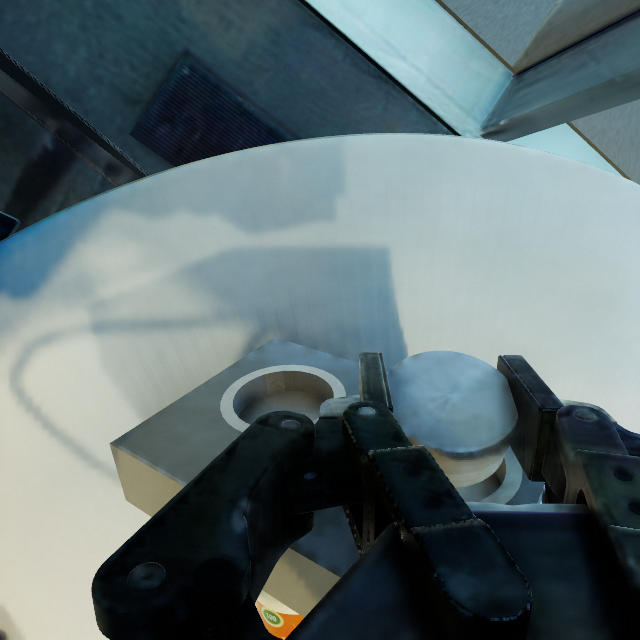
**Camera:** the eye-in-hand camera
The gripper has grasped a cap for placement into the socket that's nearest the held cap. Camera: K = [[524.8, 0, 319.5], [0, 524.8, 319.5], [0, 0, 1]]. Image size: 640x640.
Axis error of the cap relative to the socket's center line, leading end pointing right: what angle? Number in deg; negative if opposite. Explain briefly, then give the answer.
Leading end at (442, 433)
10 mm back along its center line: (445, 413)
If it were straight, that would be at (444, 407)
The difference has a component of 2.0 px right
At about 3.42 px/mm, that's 2.0 / 3.42 = 0.6 mm
Its tail end leans asin(0.6 / 10) = 3° that way, so its leading end points left
Answer: -3
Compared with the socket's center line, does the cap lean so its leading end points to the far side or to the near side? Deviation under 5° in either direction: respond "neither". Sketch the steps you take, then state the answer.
Leading end at (442, 433)
10 mm back along its center line: (445, 413)
If it were straight, that would be at (444, 407)
The difference has a component of 4.5 px to the near side
At about 1.96 px/mm, that's 4.5 / 1.96 = 2.3 mm
Its tail end leans asin(2.3 / 10) = 13° that way, so its leading end points to the far side
Answer: far side
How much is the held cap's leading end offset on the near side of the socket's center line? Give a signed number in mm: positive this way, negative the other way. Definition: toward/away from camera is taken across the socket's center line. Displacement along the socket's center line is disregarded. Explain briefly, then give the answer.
Leading end at (442, 433), socket at (441, 458)
Gap along the axis ≈ 14.4 mm
Pushed straight in, it lands at (440, 469)
Its miss has a component of 11.0 px to the near side
Scale that way ≈ 2.07 px/mm
Offset = 11.0 / 2.07 = 5.3 mm
Answer: 5.3
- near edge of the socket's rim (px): (438, 504)
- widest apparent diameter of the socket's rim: 127 px
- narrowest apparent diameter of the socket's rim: 83 px
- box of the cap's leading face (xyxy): [381, 388, 505, 487]
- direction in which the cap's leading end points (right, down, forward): [0.05, 0.77, 0.64]
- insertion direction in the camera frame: [0.05, 0.89, 0.44]
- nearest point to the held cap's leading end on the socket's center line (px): (443, 423)
